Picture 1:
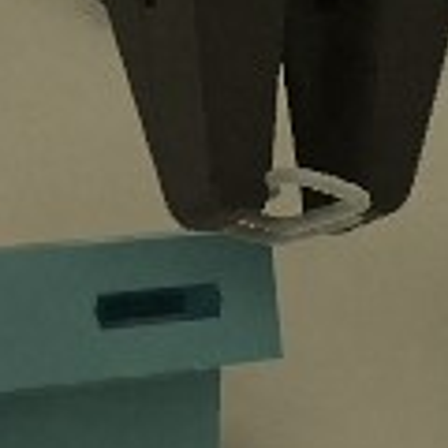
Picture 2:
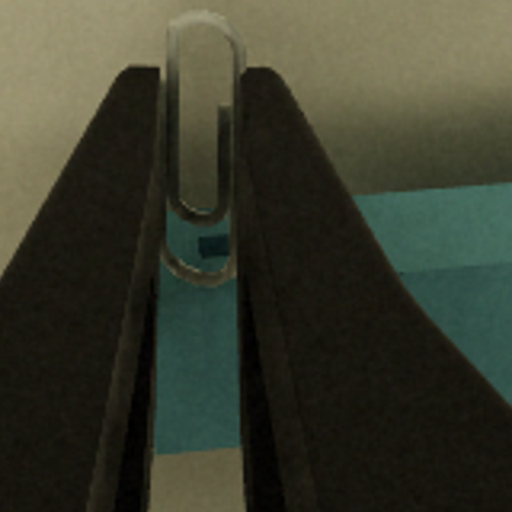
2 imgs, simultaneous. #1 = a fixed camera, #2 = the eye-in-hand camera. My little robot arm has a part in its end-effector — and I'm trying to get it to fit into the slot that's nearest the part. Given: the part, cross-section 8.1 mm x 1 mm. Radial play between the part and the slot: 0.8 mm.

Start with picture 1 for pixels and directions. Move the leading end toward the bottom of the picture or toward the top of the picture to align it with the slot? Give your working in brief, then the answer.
Leading end at (226, 227), slot at (159, 306)
Gap along the axis ≈ 1.2 mm
Pushed straight in, it lands at (221, 227)
Its miss has a component of 78.6 px toward the top of the picture
Scale that way ≈ 13.37 px/mm
Offset = 78.6 / 13.37 = 5.9 mm
Answer: Down
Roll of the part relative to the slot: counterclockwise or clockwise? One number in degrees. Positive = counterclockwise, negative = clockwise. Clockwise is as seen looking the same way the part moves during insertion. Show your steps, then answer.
Across its leading end, its midline runs from (224, 233) to (228, 220)
Matched to the slot, that would run from (227, 233) to (225, 220)
So it's rolled about 24° clockwise
Answer: -24
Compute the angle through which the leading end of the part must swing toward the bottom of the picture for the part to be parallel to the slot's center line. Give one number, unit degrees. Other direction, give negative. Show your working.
Leading end at (226, 227)
20 mm back along its center line: (303, 201)
If it were straight, that would be at (305, 227)
The difference has a component of 25.6 px toward the top of the picture
At about 14.71 px/mm, that's 25.6 / 14.71 = 1.7 mm
Its tail end leans asin(1.7 / 20) = 5° that way, so its leading end points toward the bottom of the picture
Answer: -5
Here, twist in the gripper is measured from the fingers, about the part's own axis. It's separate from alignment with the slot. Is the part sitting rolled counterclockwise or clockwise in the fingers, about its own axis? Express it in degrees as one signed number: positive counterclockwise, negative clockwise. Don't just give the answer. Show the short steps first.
Across its leading end, its midline runs from (224, 233) to (228, 220)
Square in the fingers, that would run from (226, 233) to (226, 220)
So it's rolled about 18° clockwise
Answer: -18
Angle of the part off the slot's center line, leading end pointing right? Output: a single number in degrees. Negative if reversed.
0
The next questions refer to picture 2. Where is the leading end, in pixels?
(197, 283)
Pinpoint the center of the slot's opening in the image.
(248, 243)
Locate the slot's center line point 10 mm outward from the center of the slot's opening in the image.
(249, 152)
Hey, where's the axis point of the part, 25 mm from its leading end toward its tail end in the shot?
(198, 53)
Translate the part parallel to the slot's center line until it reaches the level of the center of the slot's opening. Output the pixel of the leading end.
(197, 294)
